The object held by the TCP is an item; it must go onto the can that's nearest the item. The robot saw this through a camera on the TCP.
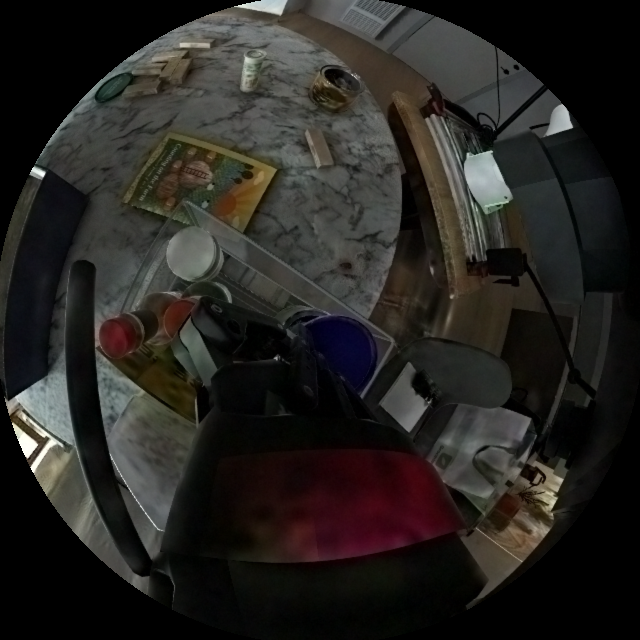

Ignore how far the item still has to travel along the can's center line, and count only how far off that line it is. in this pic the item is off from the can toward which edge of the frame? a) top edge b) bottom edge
a

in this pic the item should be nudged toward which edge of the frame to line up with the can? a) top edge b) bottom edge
b

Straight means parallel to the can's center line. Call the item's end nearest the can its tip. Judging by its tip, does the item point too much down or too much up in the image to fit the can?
up

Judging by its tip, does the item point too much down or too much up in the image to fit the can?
up

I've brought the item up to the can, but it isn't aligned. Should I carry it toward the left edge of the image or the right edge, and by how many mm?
The right edge, 8 mm

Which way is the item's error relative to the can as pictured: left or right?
Left

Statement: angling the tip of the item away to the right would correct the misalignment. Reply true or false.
false

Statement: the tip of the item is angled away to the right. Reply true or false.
true

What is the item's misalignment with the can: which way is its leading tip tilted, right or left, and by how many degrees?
Right, 7.3 degrees
